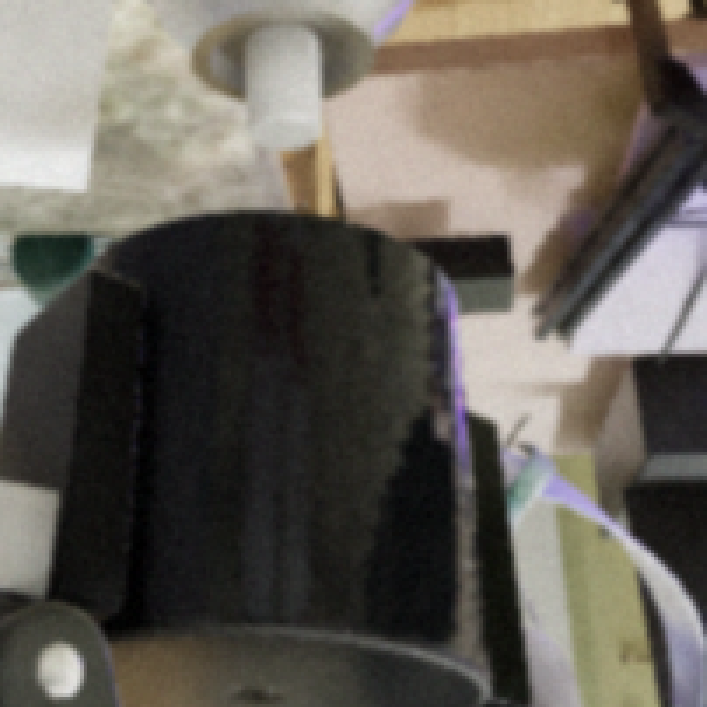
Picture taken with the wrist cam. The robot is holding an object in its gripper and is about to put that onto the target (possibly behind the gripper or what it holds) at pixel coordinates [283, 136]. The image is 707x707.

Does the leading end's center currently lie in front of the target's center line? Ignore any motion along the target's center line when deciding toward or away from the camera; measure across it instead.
yes
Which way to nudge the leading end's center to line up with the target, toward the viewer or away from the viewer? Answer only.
away
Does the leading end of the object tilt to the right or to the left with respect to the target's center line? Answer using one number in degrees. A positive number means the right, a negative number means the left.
+1
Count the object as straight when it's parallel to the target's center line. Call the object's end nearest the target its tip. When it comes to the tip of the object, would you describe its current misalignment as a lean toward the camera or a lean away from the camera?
Away
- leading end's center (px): [263, 317]
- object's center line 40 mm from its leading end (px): [257, 623]
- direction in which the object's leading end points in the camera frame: [0.05, -0.81, 0.59]
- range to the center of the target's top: 17.2 cm
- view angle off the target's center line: 62°
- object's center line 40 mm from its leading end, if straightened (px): [263, 633]
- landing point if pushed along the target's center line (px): [262, 106]
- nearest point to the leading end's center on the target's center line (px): [285, 339]
